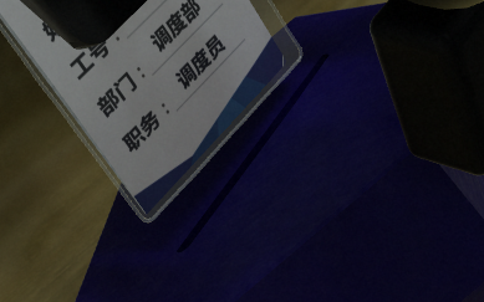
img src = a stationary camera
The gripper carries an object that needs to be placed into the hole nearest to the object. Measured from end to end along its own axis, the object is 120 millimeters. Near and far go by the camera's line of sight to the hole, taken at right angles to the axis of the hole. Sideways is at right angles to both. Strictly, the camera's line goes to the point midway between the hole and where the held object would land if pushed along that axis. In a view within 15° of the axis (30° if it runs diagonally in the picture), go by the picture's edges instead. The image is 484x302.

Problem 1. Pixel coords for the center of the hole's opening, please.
(256, 149)

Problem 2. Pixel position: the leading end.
(229, 139)

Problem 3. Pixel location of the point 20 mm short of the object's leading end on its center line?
(193, 85)

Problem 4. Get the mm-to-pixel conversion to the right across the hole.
3.5

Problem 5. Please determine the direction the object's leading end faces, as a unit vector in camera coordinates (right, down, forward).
[0.49, 0.76, 0.43]

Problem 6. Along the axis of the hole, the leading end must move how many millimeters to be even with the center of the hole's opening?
7.1 mm

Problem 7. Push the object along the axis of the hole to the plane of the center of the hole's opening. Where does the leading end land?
(244, 155)

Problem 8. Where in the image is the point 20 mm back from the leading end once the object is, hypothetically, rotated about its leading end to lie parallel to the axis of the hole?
(186, 90)

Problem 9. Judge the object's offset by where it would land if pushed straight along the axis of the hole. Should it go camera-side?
Yes.

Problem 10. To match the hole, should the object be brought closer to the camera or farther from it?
Closer

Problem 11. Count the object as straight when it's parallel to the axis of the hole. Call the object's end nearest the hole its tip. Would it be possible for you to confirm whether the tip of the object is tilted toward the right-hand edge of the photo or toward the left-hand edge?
It is tilted toward the left-hand edge.

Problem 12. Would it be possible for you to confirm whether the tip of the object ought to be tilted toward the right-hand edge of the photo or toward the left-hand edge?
It ought to be tilted toward the right-hand edge.

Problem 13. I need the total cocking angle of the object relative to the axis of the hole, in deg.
7
